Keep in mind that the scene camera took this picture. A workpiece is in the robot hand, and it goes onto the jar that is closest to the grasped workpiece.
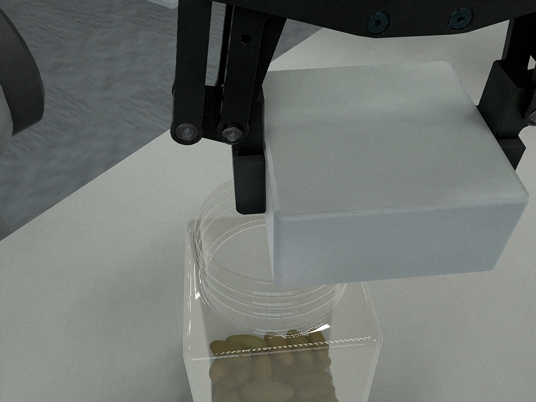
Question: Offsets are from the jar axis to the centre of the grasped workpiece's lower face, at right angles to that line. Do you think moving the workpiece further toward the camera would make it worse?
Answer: No
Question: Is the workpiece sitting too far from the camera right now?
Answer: Yes
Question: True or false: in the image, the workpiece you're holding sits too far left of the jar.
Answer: False
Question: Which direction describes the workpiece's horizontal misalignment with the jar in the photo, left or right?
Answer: Right
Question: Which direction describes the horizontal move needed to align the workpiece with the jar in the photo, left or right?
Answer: Left
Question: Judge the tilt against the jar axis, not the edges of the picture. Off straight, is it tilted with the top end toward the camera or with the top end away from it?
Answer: Top toward
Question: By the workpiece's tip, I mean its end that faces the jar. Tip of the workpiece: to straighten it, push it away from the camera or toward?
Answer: Toward
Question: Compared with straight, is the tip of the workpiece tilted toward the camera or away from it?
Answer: The tip is tilted 4° away from the camera.
